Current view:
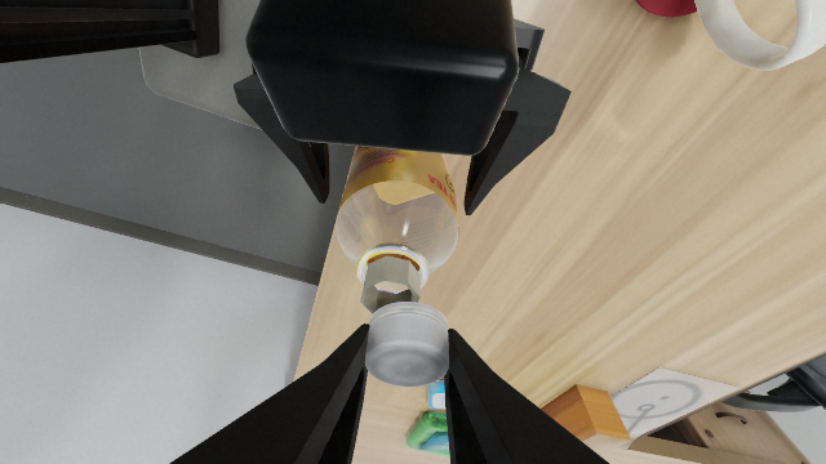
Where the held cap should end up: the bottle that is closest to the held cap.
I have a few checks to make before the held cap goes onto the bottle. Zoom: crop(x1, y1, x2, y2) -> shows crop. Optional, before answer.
crop(300, 240, 490, 430)
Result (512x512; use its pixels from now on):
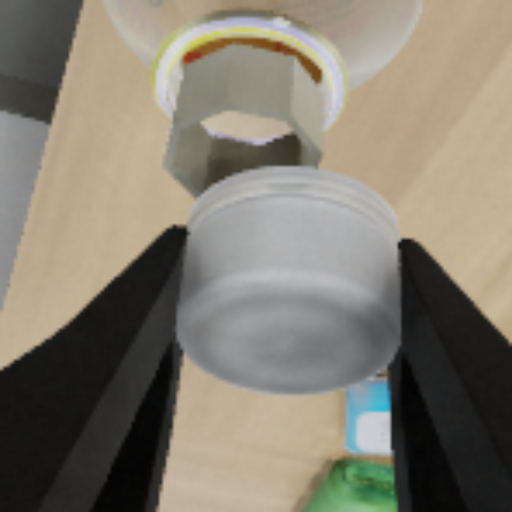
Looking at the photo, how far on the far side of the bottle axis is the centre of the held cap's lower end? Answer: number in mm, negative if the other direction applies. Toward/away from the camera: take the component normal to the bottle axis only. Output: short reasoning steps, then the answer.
Leading end at [293, 234], bottle at [242, 160]
Gap along the axis ≈ 9.2 mm
Pushed straight on, it lands at [295, 182]
Its miss has a component of 18.4 px to the far side
Scale that way ≈ 4.44 px/mm
Offset = 18.4 / 4.44 = 4.1 mm
Final answer: 4.1
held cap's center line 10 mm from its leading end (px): [289, 301]
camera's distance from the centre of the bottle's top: 11.9 cm
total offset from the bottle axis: 9.1 mm
